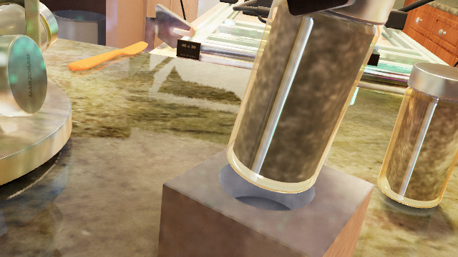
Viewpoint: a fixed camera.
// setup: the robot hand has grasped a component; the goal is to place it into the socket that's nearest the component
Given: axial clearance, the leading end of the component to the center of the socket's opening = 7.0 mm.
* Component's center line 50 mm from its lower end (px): (305, 71)
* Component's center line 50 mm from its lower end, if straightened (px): (288, 66)
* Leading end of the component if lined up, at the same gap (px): (269, 169)
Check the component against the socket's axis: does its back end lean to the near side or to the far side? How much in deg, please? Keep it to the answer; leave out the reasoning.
Near side, 2°
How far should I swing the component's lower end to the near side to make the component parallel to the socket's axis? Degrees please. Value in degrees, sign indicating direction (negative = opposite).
+2
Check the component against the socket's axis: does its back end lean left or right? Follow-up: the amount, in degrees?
Right, 9°
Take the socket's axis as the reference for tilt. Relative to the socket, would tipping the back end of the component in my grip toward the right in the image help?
No
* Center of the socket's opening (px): (266, 182)
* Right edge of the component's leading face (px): (312, 181)
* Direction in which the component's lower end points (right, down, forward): [-0.26, 0.86, 0.44]
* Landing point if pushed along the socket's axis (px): (267, 179)
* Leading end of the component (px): (269, 167)
